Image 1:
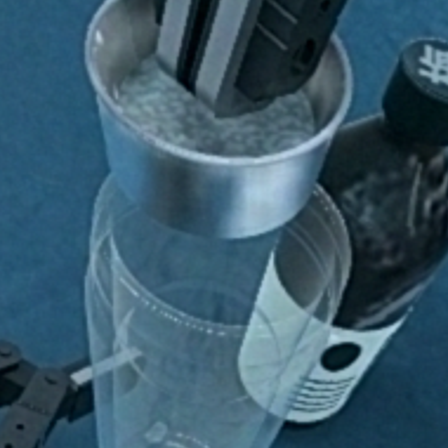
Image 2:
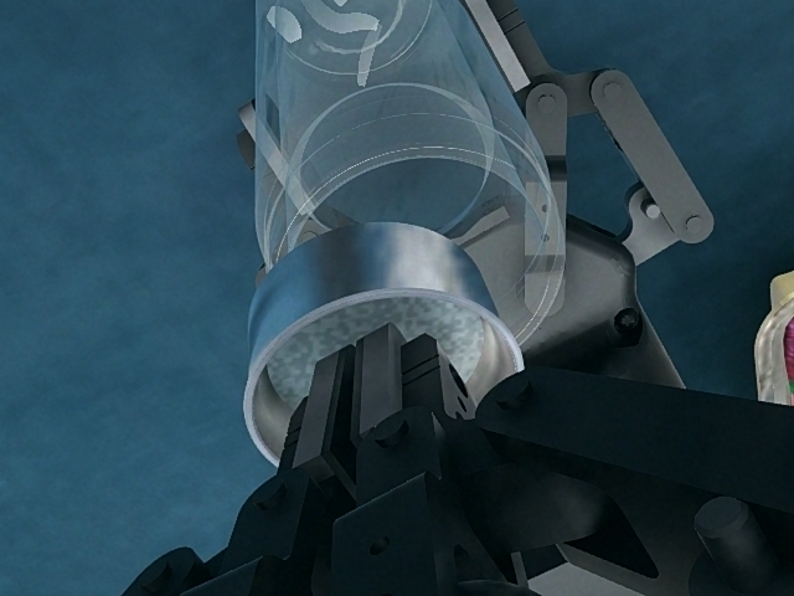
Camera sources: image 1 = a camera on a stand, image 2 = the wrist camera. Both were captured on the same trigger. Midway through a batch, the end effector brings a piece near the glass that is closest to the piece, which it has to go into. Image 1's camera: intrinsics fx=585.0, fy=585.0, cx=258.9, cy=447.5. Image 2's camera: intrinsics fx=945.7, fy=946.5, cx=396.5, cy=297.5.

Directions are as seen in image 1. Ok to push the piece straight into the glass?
Not yet. Tilt the piece's back end 3° to the right and 5° away from the viewer, pivoting on its leading end. Move the piece 6 mm to the right and 10 mm toward the viewer. Then slide it straight in.
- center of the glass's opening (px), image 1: [228, 228]
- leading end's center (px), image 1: [214, 151]
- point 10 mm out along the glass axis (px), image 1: [235, 195]
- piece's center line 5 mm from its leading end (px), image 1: [216, 133]
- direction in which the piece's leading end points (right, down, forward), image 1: [-0.15, 0.34, 0.93]
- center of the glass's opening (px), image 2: [420, 277]
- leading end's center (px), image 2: [369, 320]
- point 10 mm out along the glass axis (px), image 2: [427, 305]
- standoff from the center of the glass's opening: 11 mm
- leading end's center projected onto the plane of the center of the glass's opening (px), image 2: [364, 287]
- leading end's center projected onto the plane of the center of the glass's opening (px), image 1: [208, 191]
